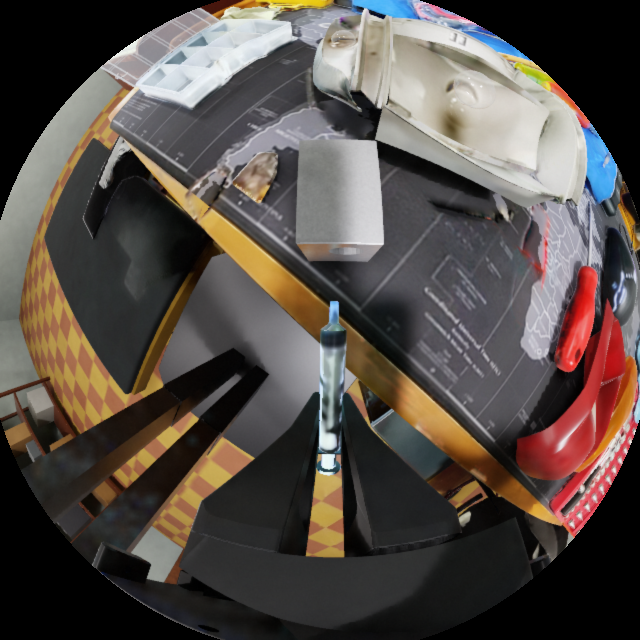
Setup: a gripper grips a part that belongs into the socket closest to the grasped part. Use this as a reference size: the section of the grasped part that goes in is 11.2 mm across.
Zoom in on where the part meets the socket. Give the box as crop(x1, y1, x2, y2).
crop(210, 200, 410, 400)
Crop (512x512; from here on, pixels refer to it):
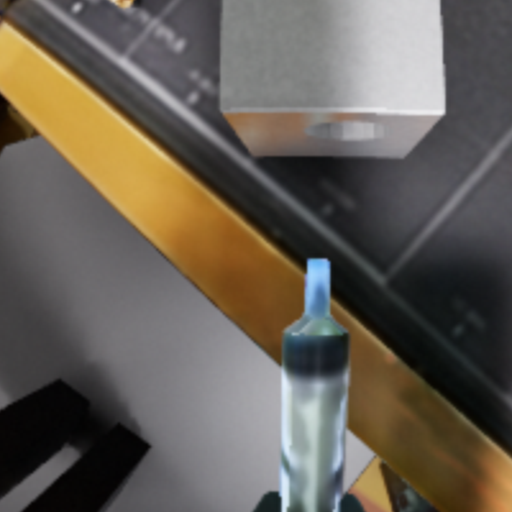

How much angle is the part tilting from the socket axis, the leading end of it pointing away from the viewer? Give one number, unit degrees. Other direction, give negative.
0

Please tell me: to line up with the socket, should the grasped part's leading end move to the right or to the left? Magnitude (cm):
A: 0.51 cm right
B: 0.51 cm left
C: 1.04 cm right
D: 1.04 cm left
A

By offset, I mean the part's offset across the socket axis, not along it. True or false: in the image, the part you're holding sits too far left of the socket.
True

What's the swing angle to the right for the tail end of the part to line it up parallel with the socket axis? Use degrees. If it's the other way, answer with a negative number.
1
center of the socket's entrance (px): (349, 131)
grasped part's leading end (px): (318, 258)
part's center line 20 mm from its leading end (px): (315, 377)
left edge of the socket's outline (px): (303, 131)
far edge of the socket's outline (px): (348, 139)
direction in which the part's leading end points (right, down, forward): [0.02, -0.99, -0.10]
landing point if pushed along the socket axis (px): (318, 130)
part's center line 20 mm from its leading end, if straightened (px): (316, 377)
